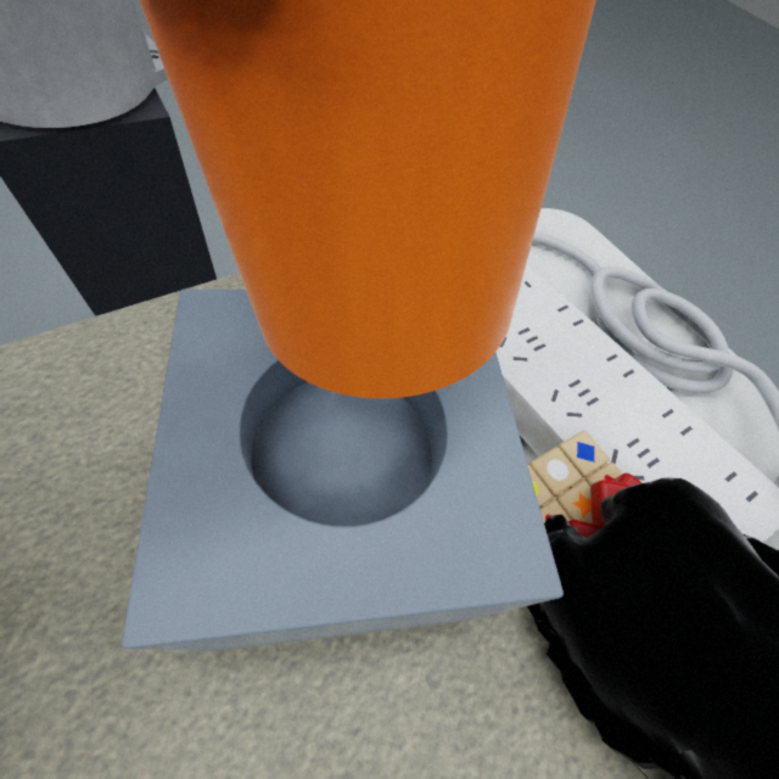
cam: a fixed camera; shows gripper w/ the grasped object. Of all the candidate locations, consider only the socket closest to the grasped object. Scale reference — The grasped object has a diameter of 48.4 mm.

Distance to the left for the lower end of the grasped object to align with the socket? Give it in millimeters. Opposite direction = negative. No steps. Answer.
5.0
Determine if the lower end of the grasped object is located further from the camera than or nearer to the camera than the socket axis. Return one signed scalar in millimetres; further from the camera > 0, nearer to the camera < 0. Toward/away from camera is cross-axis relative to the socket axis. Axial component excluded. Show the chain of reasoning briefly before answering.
Lower end at (385, 299), socket at (346, 421)
Gap along the axis ≈ 37.9 mm
Pushed straight in, it lands at (369, 396)
Its miss has a component of 28.4 px further from the camera
Scale that way ≈ 3.36 px/mm
Offset = 28.4 / 3.36 = 8.5 mm
Final answer: 8.5
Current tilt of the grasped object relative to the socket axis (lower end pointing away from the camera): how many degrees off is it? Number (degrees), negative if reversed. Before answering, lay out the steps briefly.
If it were straight, the grasped object would be seen about 43° from end-on
It's seen about 48° from end-on
Its upper end leans 48 - 43 = 5° further from the camera, so its lower end points nearer to the camera
Final answer: -5
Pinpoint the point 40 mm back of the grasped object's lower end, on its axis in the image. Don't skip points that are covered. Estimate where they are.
(373, 53)
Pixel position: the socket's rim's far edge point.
(358, 340)
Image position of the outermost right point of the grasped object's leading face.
(511, 302)
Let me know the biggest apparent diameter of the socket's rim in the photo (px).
206 px
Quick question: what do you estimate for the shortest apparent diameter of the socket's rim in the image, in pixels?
185 px
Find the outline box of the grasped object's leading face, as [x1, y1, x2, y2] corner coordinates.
[260, 227, 511, 400]
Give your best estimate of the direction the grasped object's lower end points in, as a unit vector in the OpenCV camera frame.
[0.03, 0.60, 0.80]
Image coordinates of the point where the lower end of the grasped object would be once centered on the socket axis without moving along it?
(354, 330)
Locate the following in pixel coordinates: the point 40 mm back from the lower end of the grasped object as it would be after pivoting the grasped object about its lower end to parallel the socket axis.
(423, 70)
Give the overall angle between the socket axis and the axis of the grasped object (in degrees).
10°
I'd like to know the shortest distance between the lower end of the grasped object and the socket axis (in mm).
9.8 mm
